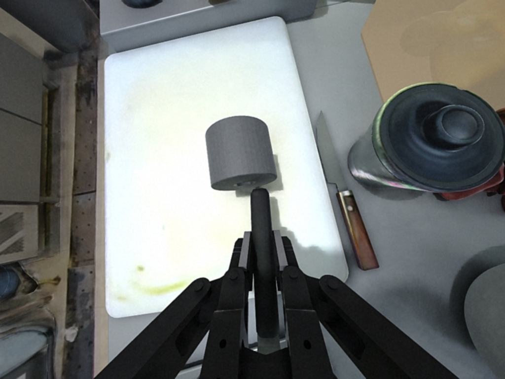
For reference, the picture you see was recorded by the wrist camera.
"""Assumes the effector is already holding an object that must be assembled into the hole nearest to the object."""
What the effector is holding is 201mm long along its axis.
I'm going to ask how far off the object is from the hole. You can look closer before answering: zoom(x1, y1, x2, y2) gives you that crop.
zoom(210, 170, 310, 270)
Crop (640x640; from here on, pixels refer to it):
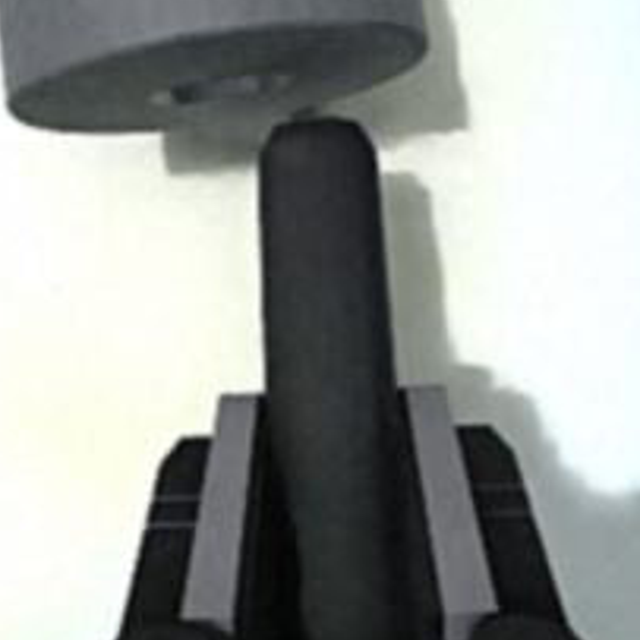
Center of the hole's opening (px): (222, 89)
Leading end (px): (314, 125)
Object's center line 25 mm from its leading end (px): (325, 295)
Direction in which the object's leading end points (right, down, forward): [-0.04, -0.91, 0.40]
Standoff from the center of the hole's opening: 7 mm
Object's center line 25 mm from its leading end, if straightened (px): (344, 298)
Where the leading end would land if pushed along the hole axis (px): (306, 76)
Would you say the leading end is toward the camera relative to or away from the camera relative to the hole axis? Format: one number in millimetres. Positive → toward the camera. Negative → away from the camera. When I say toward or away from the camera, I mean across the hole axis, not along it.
-1
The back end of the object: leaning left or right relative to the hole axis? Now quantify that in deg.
6° left
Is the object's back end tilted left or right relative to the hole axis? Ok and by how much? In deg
6° left
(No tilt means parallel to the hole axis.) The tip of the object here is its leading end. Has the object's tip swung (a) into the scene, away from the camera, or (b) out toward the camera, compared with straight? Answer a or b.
a
